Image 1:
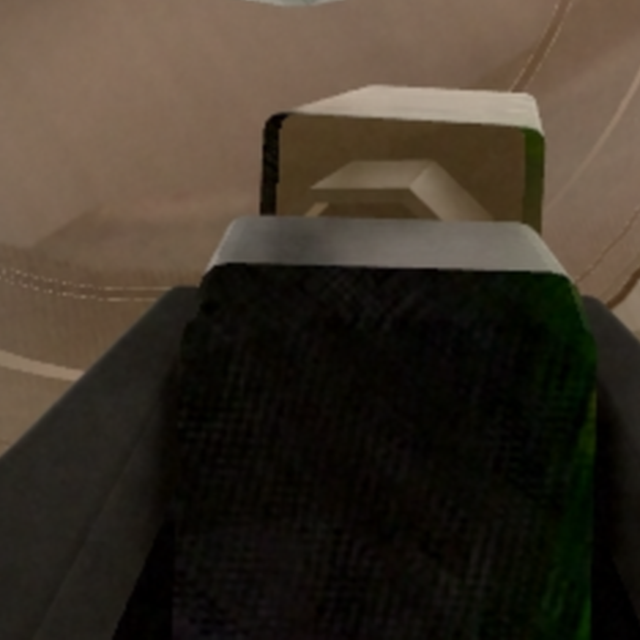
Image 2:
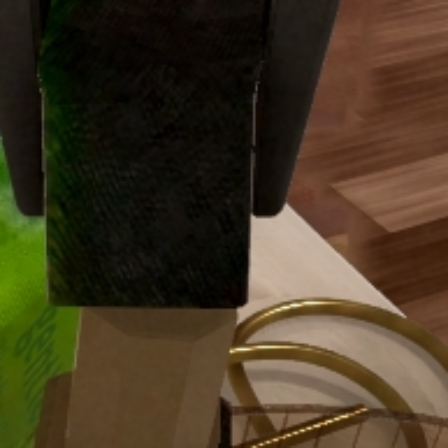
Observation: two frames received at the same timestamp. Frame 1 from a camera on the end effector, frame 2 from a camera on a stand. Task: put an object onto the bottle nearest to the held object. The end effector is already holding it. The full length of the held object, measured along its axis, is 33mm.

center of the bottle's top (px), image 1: (361, 309)
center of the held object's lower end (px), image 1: (378, 395)
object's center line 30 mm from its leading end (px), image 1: (383, 502)
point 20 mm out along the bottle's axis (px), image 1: (328, 358)
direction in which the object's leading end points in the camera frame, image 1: [0.00, 0.01, 1.00]
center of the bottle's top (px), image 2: (159, 291)
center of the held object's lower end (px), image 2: (150, 242)
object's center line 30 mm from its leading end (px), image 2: (151, 46)
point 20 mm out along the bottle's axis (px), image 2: (180, 169)
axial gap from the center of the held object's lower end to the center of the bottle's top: 4 mm
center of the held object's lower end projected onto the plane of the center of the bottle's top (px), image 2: (146, 263)
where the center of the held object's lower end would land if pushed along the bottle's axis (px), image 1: (383, 385)
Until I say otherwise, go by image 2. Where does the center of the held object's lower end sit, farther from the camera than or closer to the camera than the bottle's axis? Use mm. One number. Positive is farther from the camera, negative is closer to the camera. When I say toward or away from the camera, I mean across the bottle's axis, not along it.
7
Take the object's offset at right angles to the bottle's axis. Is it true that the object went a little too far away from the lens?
Yes
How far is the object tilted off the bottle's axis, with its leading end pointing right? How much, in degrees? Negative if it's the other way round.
7
